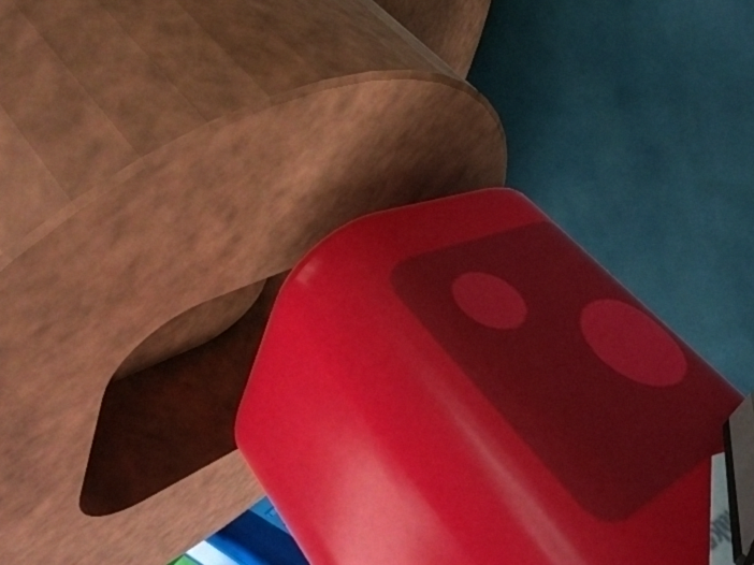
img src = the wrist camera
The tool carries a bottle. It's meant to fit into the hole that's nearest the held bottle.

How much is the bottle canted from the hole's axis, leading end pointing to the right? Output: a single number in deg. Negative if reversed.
2
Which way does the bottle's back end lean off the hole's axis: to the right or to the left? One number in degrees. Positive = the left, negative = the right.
2
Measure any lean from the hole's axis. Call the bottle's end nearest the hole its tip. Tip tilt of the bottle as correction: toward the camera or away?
As correction, the tip should be tilted 6° toward the camera.
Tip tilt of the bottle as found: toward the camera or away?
As found, the tip is tilted 6° away from the camera.
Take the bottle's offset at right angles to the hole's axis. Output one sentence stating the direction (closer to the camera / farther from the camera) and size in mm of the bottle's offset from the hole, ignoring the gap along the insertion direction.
The bottle is 5 mm closer to the camera.
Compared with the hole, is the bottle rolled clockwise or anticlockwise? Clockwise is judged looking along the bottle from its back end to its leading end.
Clockwise
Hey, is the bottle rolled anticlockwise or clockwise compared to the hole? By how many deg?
Clockwise, 2°
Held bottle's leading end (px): [379, 308]
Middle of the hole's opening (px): [239, 378]
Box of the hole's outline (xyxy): [69, 227, 398, 541]
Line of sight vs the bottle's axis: 63°
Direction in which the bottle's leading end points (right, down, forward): [-0.62, -0.58, 0.53]
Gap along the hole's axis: 10 mm
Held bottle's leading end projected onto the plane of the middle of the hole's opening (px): [347, 273]
